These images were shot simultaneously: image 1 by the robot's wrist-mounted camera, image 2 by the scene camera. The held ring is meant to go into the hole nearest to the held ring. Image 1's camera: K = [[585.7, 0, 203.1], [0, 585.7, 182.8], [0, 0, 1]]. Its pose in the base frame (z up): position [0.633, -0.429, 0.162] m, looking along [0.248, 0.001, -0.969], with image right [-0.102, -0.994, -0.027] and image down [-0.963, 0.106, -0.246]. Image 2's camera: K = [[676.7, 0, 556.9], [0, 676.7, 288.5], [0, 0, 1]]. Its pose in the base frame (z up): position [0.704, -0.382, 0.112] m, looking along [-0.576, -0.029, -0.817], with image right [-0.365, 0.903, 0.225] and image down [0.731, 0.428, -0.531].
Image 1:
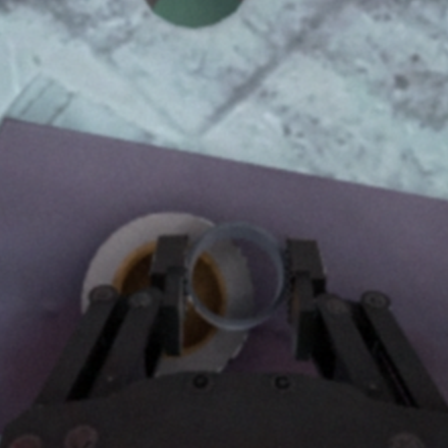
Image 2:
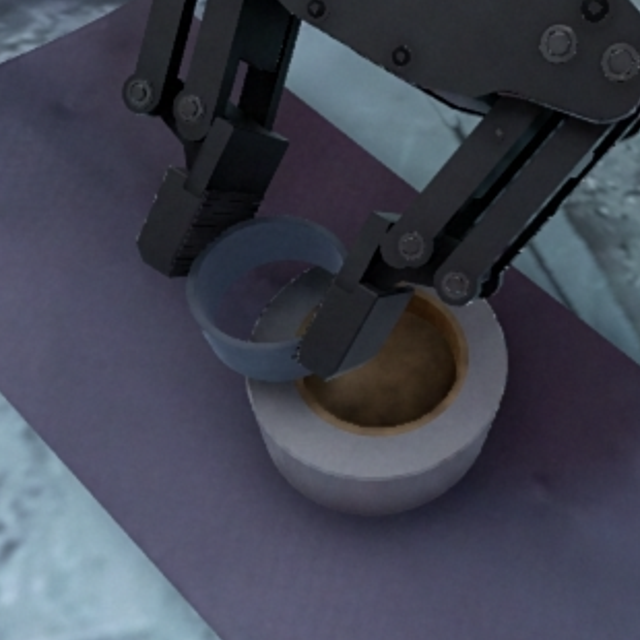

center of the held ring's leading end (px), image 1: (234, 280)
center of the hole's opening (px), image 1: (168, 297)
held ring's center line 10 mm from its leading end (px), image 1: (236, 274)
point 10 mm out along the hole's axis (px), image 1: (165, 295)
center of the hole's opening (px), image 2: (382, 354)
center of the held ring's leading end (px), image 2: (284, 314)
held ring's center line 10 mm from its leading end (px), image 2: (276, 290)
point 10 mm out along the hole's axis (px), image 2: (383, 331)
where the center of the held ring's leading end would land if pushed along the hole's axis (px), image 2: (286, 321)
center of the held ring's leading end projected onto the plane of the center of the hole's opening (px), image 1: (234, 280)

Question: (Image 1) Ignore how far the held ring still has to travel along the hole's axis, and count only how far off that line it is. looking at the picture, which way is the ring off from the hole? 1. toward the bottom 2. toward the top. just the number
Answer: 2

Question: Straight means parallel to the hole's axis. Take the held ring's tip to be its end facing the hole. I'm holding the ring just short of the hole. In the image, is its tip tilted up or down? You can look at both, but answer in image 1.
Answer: Down

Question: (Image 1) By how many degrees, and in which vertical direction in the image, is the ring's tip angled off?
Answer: 4° down
